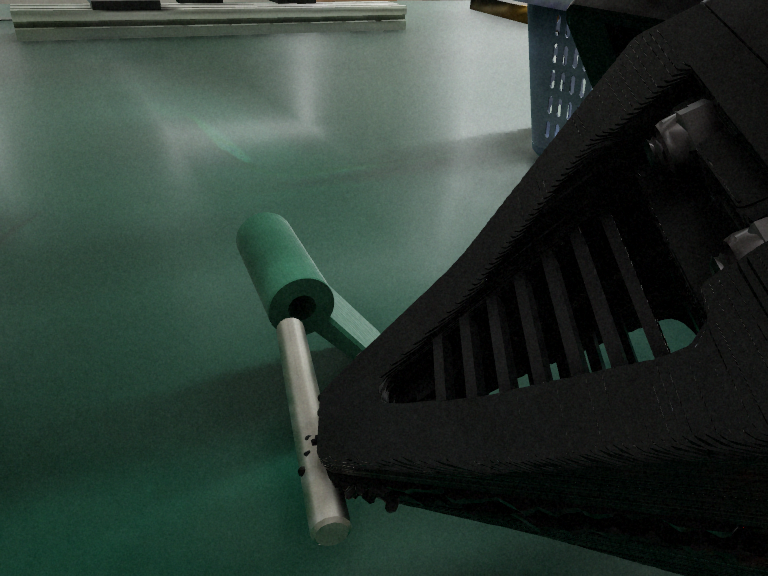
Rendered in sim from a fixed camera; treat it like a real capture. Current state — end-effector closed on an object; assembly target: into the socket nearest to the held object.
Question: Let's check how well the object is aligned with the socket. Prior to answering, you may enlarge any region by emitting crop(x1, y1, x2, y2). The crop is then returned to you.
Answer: crop(190, 250, 350, 410)
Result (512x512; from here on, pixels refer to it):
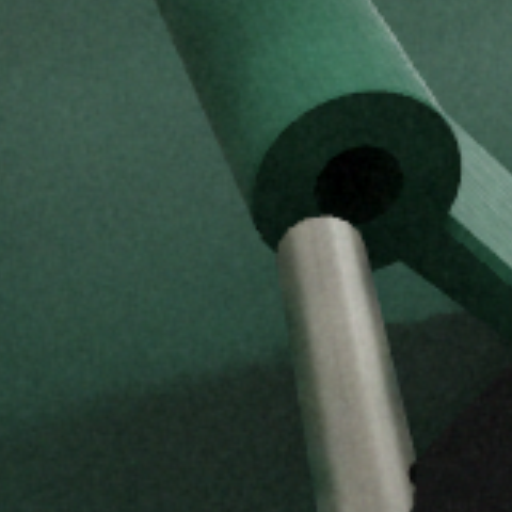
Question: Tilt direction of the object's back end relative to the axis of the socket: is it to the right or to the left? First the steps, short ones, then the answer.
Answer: Leading end at [319, 249]
20 mm back along its center line: [356, 429]
If it were straight, that would be at [405, 425]
The difference has a component of 45.0 px to the left
At about 16.68 px/mm, that's 45.0 / 16.68 = 2.7 mm
Its back end leans asin(2.7 / 20) = 8° that way, so its leading end points to the right
Answer: left
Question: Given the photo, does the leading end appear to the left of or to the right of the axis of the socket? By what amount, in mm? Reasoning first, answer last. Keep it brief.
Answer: Leading end at [319, 249], socket at [359, 185]
Gap along the axis ≈ 9.4 mm
Pushed straight in, it lands at [286, 180]
Its miss has a component of 62.6 px to the left
Scale that way ≈ 13.69 px/mm
Offset = 62.6 / 13.69 = 4.6 mm
Answer: left, 4.6 mm
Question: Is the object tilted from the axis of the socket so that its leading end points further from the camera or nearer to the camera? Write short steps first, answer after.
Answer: Leading end at [319, 249]
20 mm back along its center line: [356, 429]
If it were straight, that would be at [405, 425]
The difference has a component of 17.2 px nearer to the camera
At about 12.19 px/mm, that's 17.2 / 12.19 = 1.4 mm
Its back end leans asin(1.4 / 20) = 4° that way, so its leading end points further from the camera
Answer: further
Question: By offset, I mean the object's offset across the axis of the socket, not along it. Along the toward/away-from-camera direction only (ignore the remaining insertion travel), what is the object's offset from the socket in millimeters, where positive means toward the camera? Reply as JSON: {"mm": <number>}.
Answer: {"mm": 3.4}
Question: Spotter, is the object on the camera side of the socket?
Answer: Yes
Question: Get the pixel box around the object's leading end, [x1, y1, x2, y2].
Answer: [275, 211, 363, 286]
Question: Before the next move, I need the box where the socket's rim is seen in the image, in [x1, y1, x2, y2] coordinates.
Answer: [314, 146, 403, 224]
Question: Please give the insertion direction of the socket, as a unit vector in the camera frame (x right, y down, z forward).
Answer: [-0.38, -0.49, 0.78]
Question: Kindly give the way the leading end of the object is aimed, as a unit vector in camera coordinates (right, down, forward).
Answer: [-0.24, -0.49, 0.84]
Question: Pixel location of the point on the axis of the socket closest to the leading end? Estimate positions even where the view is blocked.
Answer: [396, 253]
